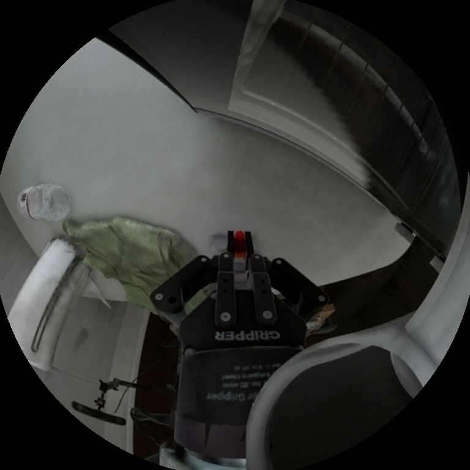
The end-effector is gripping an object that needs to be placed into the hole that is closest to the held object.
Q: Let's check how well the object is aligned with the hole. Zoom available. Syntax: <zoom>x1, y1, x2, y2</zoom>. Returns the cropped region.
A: <zoom>180, 200, 280, 300</zoom>
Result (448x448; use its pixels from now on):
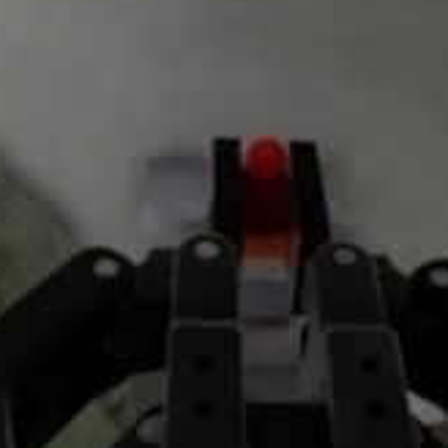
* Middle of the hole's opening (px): (262, 303)
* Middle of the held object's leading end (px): (257, 242)
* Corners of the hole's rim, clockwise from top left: (225, 279), (295, 280), (300, 328), (226, 328)
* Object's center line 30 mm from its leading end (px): (268, 143)
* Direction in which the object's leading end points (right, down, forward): [-0.07, 0.82, 0.57]
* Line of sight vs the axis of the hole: 39.4 degrees
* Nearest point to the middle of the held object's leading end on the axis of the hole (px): (269, 243)
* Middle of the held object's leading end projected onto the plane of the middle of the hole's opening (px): (252, 302)
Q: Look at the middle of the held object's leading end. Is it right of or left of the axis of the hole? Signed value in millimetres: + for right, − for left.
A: -2.8
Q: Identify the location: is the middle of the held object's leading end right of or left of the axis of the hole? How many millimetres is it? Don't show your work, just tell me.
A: Left, 2.8 mm
